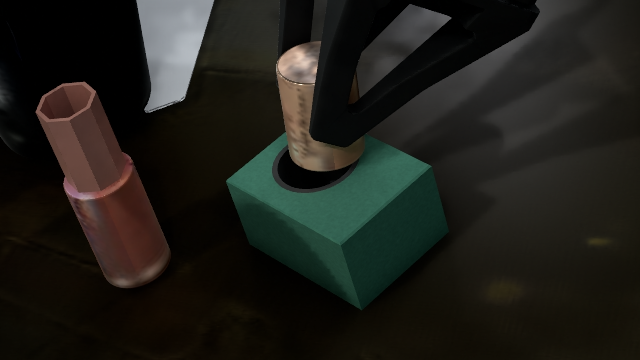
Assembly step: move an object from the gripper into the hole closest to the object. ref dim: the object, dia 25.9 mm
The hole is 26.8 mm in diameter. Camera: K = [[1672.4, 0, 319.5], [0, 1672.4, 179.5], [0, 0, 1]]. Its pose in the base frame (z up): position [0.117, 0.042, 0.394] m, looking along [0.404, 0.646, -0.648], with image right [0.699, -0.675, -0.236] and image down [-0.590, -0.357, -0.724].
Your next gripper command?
Swing the object's top 8° left and 3° to the near side, pivoting on its bottom. Move the object 5.1 mm left and 1.5 mm to the near side. Then slide it straight in.
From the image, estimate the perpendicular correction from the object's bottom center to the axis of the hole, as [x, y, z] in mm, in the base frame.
[-5.1, 1.5, 0.0]
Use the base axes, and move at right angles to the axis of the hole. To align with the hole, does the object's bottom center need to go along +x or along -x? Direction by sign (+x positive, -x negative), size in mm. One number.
-5.1
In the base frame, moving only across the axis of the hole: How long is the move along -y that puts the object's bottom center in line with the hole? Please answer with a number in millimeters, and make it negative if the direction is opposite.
-1.5
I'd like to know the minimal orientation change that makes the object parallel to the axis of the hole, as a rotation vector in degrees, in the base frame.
[-2, -8, 0]
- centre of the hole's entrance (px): (315, 161)
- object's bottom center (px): (327, 149)
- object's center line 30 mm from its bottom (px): (317, 76)
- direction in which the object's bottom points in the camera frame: [0.12, 0.79, 0.61]
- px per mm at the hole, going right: 2.9
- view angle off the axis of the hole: 50°
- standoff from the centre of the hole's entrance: 2.4 mm
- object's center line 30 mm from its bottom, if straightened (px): (306, 81)
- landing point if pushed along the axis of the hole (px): (329, 154)
